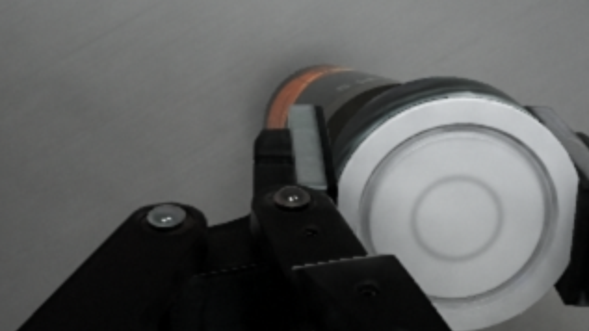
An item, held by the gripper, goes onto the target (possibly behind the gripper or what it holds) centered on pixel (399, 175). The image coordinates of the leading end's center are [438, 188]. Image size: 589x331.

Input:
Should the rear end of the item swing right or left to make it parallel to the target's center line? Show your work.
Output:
Leading end at [438, 188]
10 mm back along its center line: [452, 212]
If it were straight, that would be at [458, 200]
The difference has a component of 4.9 px left
At about 5.97 px/mm, that's 4.9 / 5.97 = 0.8 mm
Its rear end leans asin(0.8 / 10) = 5° that way, so its leading end points right
=> right
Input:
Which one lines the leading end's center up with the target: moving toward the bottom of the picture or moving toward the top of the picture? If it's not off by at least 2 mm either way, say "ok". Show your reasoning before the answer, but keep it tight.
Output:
Leading end at [438, 188], target at [399, 175]
Gap along the axis ≈ 37.1 mm
Pushed straight on, it lands at [383, 154]
Its miss has a component of 21.3 px toward the top of the picture
Scale that way ≈ 4.54 px/mm
Offset = 21.3 / 4.54 = 4.7 mm
=> down
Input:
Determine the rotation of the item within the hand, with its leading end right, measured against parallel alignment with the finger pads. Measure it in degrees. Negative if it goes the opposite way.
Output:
-1
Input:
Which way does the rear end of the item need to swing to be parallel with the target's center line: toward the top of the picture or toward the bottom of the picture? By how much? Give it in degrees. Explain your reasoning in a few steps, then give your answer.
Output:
Leading end at [438, 188]
10 mm back along its center line: [452, 212]
If it were straight, that would be at [458, 200]
The difference has a component of 11.8 px toward the bottom of the picture
At about 6.1 px/mm, that's 11.8 / 6.1 = 1.9 mm
Its rear end leans asin(1.9 / 10) = 11° that way, so its leading end points toward the top of the picture
=> up, 11°
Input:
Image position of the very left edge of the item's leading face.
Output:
[322, 186]
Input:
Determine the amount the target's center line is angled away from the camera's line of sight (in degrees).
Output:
19°
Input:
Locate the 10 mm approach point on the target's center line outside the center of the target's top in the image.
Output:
[413, 184]
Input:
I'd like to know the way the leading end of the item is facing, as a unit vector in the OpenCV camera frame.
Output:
[0.00, -0.22, 0.98]
